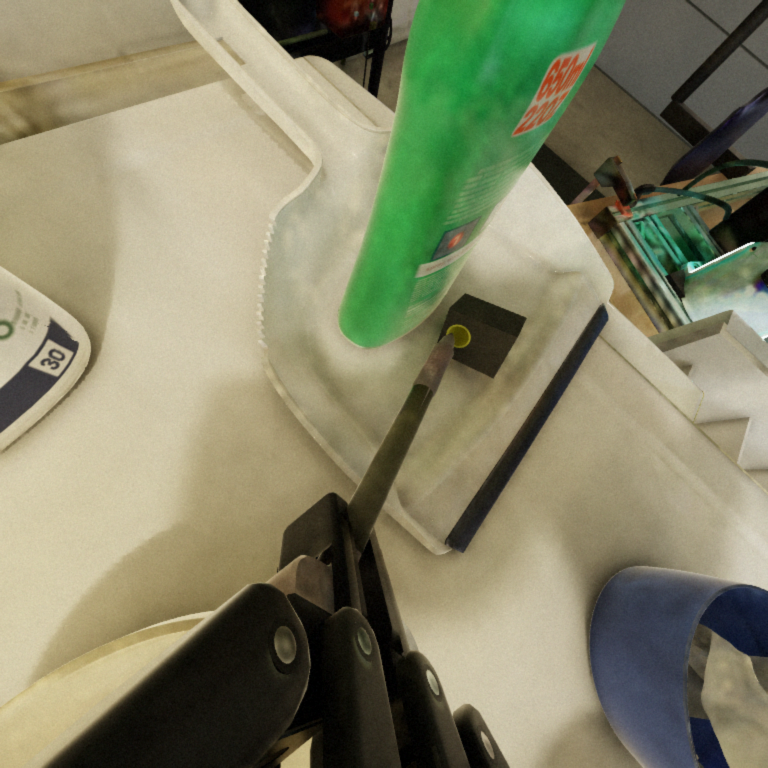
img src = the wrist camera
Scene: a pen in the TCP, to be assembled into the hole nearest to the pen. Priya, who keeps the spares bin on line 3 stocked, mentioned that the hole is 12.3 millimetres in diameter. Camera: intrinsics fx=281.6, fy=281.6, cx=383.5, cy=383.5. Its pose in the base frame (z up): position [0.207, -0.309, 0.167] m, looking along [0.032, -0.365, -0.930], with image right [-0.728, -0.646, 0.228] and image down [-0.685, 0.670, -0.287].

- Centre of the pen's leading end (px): [451, 334]
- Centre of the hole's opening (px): [458, 336]
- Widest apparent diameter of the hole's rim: 21 px
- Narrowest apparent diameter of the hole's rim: 19 px
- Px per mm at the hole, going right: 1.7
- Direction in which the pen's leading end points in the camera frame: [0.42, -0.64, 0.64]
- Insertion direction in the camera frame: [0.52, -0.52, 0.68]
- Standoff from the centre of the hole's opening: 8.7 mm
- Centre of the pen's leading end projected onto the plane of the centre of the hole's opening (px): [456, 328]
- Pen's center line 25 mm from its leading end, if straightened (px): [433, 355]
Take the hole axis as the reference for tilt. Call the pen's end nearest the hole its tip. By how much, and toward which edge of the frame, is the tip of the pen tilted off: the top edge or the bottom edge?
7° toward the top edge
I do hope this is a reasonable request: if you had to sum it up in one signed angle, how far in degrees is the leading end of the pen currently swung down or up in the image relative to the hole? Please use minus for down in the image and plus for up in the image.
+7°
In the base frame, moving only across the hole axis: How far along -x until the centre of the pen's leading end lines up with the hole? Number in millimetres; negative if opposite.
3.7
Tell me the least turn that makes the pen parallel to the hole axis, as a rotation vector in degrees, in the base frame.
[3, 3, -8]
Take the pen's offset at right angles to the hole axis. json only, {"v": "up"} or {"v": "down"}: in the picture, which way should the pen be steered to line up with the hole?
{"v": "down"}
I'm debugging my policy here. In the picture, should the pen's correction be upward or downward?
Downward
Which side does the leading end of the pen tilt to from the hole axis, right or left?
Left
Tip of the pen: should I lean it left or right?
Right.
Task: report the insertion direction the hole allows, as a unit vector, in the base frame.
[0.00, -0.93, -0.37]
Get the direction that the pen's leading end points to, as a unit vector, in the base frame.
[0.16, -0.94, -0.31]
